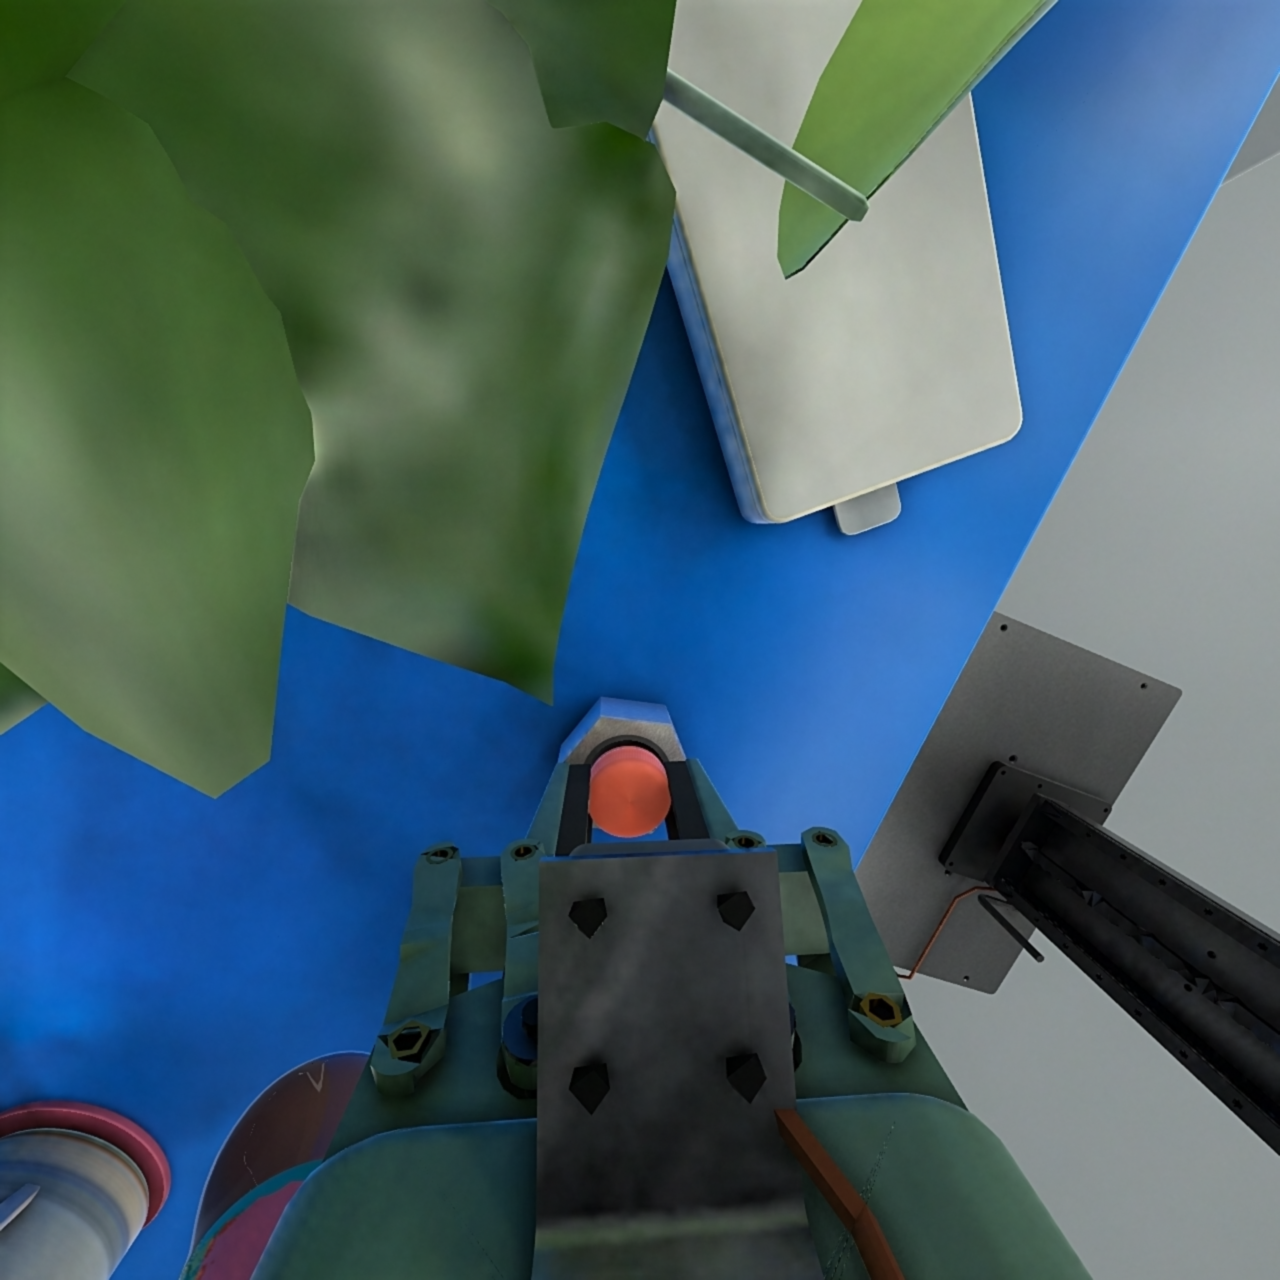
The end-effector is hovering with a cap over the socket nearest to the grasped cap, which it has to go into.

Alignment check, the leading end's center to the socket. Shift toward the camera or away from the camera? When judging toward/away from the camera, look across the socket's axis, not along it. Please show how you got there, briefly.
Leading end at (627, 780), socket at (626, 777)
Gap along the axis ≈ 11.3 mm
Pushed straight in, it lands at (626, 766)
Its miss has a component of 11.1 px toward the camera
Scale that way ≈ 2.43 px/mm
Offset = 11.1 / 2.43 = 4.6 mm
So: Away

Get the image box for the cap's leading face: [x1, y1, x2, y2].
[588, 744, 665, 815]

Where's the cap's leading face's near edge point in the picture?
(624, 744)

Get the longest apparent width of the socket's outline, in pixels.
79 px

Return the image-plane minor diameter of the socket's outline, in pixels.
72 px

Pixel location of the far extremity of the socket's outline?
(629, 812)

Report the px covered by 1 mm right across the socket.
2.6

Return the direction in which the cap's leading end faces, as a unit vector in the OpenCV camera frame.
[-0.08, -0.20, 0.98]

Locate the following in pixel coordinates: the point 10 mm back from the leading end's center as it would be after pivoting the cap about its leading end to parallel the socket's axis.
(628, 795)
